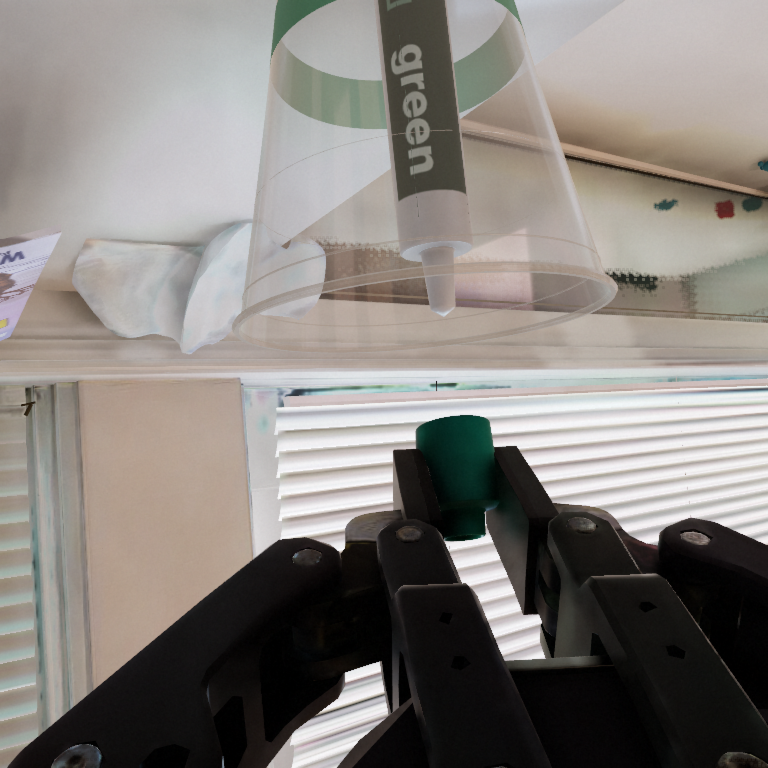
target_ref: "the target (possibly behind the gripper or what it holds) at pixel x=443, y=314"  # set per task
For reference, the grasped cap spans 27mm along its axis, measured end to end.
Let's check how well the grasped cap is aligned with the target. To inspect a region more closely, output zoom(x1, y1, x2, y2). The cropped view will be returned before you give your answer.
zoom(400, 250, 680, 530)
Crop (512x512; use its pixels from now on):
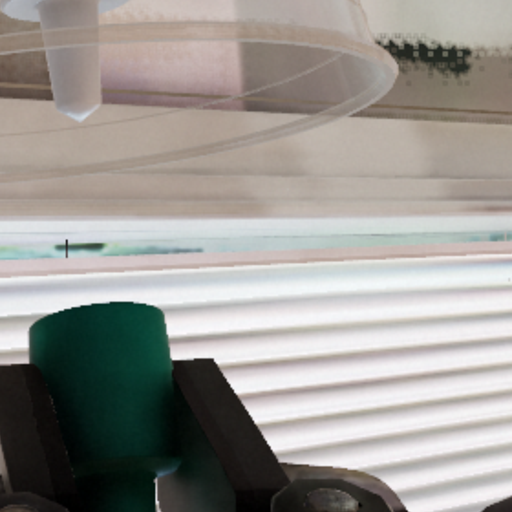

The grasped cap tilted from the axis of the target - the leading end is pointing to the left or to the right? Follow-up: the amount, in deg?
0 deg

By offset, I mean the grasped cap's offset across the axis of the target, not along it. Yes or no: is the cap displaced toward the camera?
No

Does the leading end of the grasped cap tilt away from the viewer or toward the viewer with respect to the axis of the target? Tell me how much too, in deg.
16 deg away
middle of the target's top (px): [79, 117]
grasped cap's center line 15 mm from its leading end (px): [105, 431]
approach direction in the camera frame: [-0.09, -0.99, 0.10]
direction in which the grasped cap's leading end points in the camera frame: [-0.06, -0.93, 0.36]
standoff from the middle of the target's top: 26 mm
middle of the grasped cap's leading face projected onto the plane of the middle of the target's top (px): [75, 125]
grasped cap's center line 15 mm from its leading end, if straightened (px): [106, 433]
